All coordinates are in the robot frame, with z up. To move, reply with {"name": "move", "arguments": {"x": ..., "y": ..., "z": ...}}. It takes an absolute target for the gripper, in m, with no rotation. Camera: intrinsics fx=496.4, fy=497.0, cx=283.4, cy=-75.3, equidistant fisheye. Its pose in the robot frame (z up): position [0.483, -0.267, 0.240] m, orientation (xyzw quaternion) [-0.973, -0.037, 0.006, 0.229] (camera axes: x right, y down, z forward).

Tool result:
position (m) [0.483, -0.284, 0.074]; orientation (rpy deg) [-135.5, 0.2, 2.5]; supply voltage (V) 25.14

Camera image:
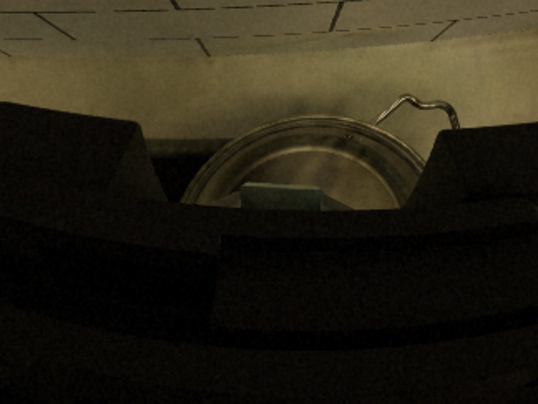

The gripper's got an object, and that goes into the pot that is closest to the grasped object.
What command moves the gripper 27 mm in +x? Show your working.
Now at [0.483, -0.284, 0.074]
Move by [0.027, 0.000, 0.000]
x: 0.483 + 0.027 = 0.510
y: -0.284 + 0.000 = -0.284
z: 0.074 + 0.000 = 0.074
Final answer: {"name": "move", "arguments": {"x": 0.510, "y": -0.284, "z": 0.074}}
